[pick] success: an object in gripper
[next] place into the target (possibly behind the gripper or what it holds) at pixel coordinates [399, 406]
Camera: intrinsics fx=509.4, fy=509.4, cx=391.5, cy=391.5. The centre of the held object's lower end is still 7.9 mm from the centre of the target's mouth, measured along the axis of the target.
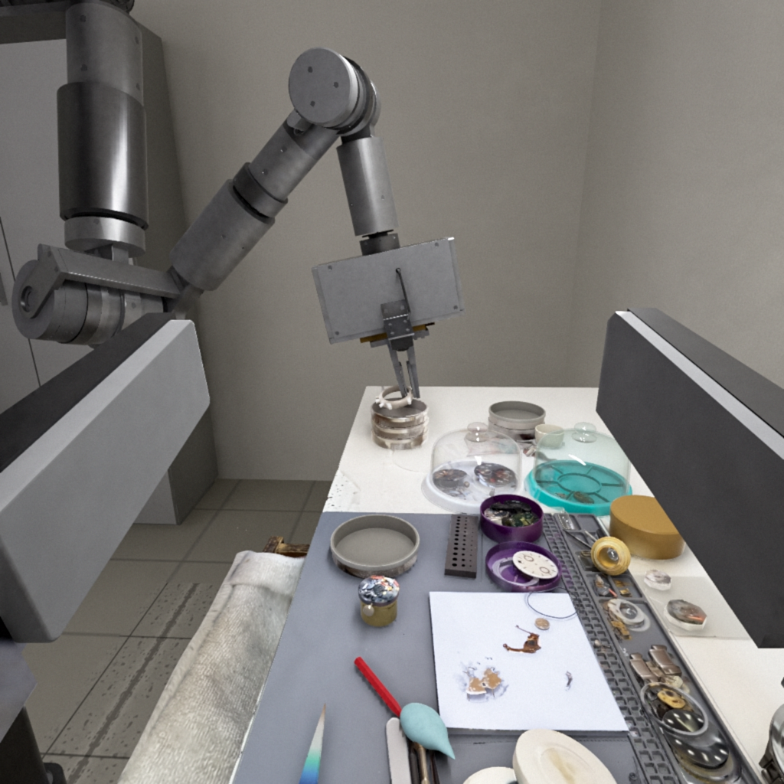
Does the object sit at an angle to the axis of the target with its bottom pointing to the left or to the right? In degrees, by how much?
Right, 9.1°

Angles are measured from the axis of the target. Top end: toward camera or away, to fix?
away

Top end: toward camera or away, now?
toward

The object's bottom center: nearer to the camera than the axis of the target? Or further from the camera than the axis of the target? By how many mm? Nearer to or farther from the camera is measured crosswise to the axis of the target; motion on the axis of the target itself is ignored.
Unclear from this view: probably between 1.0 mm nearer and 13.0 mm further. I'd look again from closer, or from another side.

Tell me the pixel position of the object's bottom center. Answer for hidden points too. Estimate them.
x=396, y=399

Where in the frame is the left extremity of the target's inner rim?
x=371, y=406

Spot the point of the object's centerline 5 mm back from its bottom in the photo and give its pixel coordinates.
x=396, y=396

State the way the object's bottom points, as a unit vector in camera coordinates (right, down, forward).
[0.17, 0.84, 0.52]

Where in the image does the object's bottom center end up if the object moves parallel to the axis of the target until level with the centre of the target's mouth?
x=396, y=406

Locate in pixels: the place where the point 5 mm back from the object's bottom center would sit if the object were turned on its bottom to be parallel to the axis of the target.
x=396, y=395
